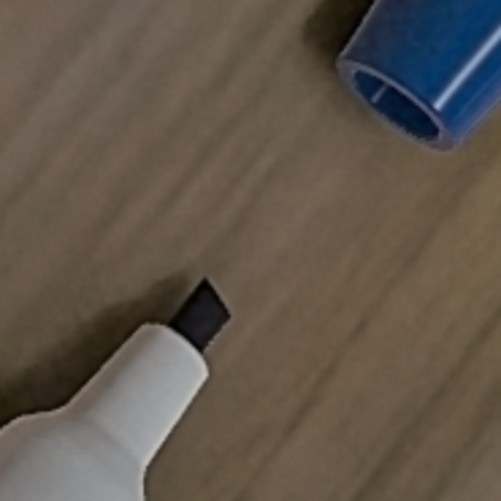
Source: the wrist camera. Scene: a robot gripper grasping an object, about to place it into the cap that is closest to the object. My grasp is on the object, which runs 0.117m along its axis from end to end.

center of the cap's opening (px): [395, 106]
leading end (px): [217, 283]
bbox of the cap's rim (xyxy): [352, 72, 438, 139]
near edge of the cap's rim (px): [404, 95]
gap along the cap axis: 24.6 mm
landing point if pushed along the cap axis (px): [366, 95]
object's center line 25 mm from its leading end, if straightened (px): [71, 467]

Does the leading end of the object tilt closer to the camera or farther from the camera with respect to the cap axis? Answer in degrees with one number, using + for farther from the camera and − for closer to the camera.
17

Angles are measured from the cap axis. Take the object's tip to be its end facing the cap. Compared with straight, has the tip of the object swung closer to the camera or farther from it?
farther

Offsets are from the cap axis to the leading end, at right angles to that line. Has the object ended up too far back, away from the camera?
Yes
